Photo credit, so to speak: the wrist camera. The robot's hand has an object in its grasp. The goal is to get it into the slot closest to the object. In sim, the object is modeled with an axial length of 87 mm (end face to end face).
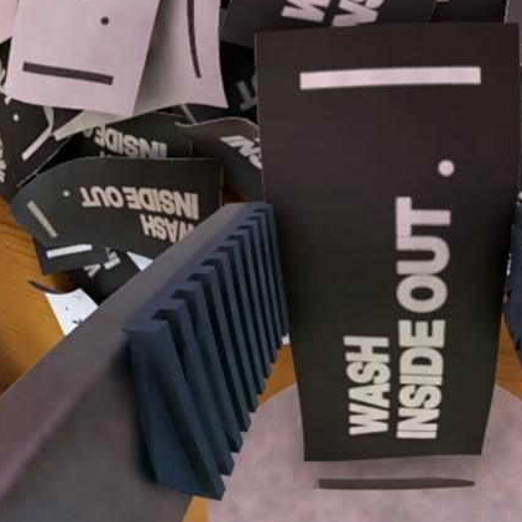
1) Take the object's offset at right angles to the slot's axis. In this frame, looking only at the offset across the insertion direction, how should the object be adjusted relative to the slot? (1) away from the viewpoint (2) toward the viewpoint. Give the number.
1

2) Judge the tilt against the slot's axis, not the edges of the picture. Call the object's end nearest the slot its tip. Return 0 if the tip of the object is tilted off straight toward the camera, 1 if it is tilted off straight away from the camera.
0

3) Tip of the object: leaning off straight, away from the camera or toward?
Toward

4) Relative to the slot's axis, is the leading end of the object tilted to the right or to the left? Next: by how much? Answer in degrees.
right, 1.1°

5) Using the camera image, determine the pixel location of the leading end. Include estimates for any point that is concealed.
[393, 460]

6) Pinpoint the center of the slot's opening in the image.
[394, 484]

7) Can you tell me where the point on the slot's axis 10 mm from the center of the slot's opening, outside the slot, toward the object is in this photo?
[394, 463]

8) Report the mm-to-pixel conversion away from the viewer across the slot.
3.3

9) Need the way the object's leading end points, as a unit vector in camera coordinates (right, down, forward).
[0.03, 0.93, 0.36]

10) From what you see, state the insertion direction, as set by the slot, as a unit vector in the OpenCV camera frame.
[0.02, 0.89, 0.46]

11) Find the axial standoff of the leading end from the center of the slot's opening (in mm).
14.7 mm

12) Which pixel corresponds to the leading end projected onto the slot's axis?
[395, 452]

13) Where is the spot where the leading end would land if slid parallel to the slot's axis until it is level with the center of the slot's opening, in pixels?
[392, 491]

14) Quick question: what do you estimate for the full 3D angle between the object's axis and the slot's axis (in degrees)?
6.7°
